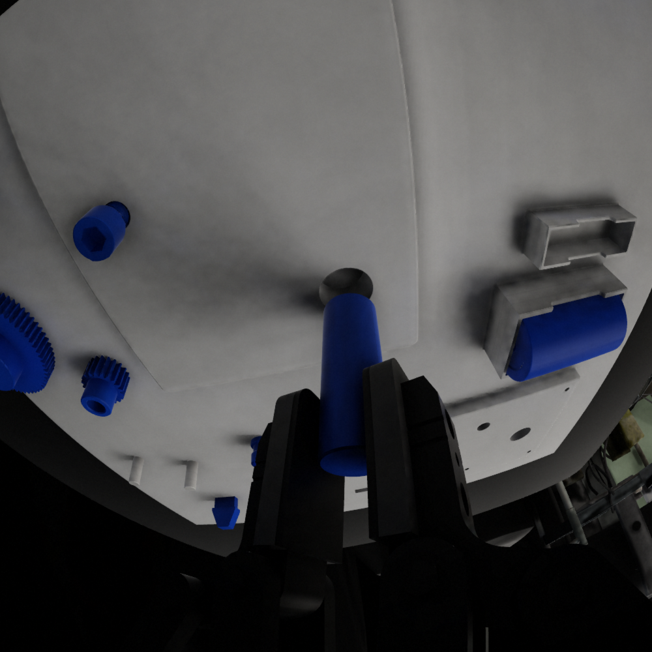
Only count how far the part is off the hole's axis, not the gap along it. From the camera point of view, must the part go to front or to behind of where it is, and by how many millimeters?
To front, 4.1 mm
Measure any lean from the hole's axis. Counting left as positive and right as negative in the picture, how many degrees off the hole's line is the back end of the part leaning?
7°
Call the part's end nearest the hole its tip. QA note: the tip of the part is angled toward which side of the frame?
Right
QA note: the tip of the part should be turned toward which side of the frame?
Left
